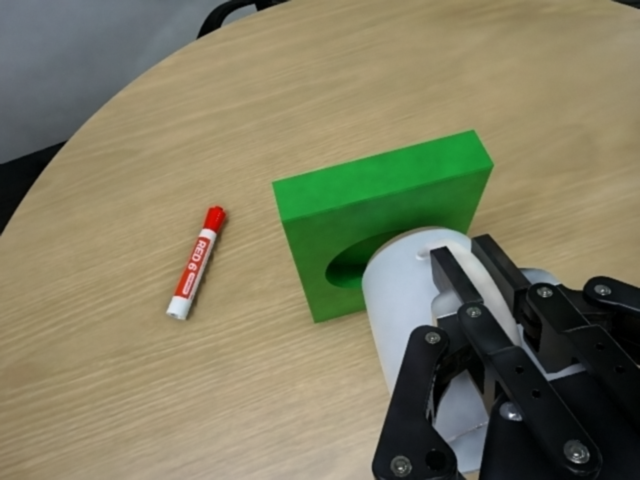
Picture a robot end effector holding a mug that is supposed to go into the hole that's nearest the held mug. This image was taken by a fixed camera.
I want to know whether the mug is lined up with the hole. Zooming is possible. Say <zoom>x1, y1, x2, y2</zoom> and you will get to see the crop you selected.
<zoom>240, 150, 570, 480</zoom>
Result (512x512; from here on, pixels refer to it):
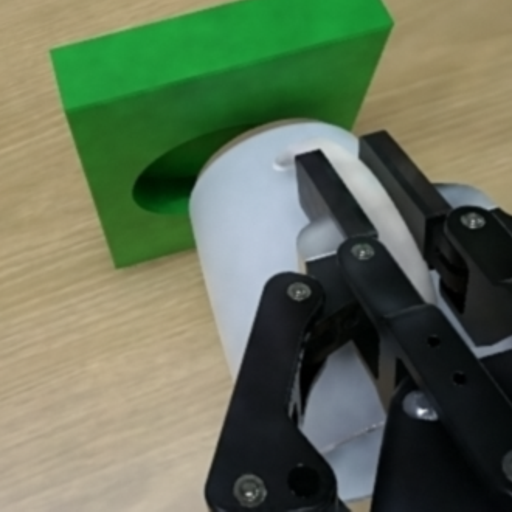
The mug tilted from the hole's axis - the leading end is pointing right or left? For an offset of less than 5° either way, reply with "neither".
neither
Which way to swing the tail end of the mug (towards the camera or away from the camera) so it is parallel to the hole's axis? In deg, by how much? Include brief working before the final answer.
If it were straight, the mug would be seen about 67° from end-on
It's seen about 55° from end-on
Its tail end leans 67 - 55 = 12° towards the camera, so its leading end points away from the camera
=> away, 12°
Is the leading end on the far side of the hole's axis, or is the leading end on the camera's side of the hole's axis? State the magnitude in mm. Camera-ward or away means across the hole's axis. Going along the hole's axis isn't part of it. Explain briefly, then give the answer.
Leading end at (270, 174), hole at (218, 173)
Gap along the axis ≈ 13.4 mm
Pushed straight in, it lands at (259, 148)
Its miss has a component of 8.2 px towards the camera
Scale that way ≈ 0.9 px/mm
Offset = 8.2 / 0.9 = 9.1 mm
=> camera's side, 9.1 mm
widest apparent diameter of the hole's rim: 180 px
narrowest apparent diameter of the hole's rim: 74 px
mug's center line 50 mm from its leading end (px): (315, 269)
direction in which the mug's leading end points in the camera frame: [-0.22, -0.72, 0.66]
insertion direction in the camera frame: [-0.24, -0.84, 0.49]
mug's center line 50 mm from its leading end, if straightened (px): (312, 279)
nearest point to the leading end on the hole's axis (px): (227, 198)
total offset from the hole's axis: 23.6 mm
